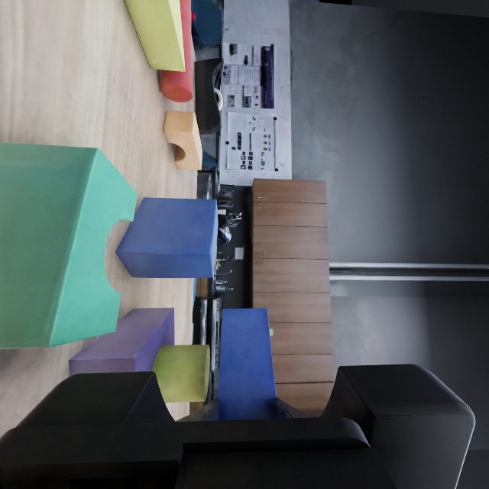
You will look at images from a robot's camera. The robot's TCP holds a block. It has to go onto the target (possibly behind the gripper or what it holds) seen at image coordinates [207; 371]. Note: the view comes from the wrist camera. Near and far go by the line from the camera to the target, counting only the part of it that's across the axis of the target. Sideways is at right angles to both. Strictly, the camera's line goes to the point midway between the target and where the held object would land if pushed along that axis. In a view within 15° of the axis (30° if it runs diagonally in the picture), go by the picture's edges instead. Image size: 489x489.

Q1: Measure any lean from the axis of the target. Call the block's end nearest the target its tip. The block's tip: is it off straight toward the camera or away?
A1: Away, by 3°.
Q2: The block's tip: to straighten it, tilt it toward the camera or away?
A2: Toward, by 3°.
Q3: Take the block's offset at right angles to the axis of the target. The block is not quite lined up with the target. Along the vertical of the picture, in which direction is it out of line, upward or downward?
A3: Downward
